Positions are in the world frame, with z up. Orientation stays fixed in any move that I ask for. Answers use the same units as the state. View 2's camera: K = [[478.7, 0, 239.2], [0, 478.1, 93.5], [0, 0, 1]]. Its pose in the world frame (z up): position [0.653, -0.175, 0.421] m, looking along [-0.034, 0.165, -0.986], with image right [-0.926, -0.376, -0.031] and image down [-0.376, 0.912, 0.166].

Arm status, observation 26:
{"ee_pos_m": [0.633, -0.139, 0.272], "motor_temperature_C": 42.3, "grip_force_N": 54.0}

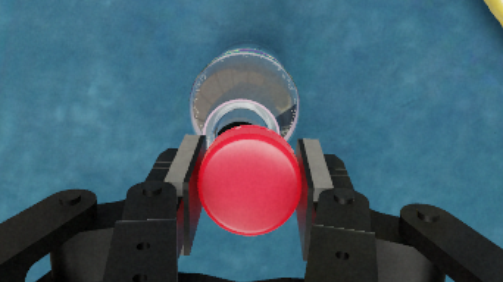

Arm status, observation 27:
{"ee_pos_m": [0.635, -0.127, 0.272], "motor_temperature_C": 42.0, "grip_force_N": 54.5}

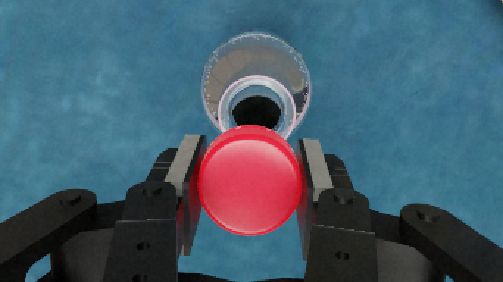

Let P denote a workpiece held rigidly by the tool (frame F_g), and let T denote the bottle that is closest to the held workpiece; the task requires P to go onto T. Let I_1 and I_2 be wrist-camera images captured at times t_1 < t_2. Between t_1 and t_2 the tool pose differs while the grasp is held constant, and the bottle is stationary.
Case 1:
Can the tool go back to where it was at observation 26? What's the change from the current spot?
[-0.002, -0.012, 0.000]

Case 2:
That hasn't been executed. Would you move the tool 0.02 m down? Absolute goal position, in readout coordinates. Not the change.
[0.635, -0.127, 0.252]
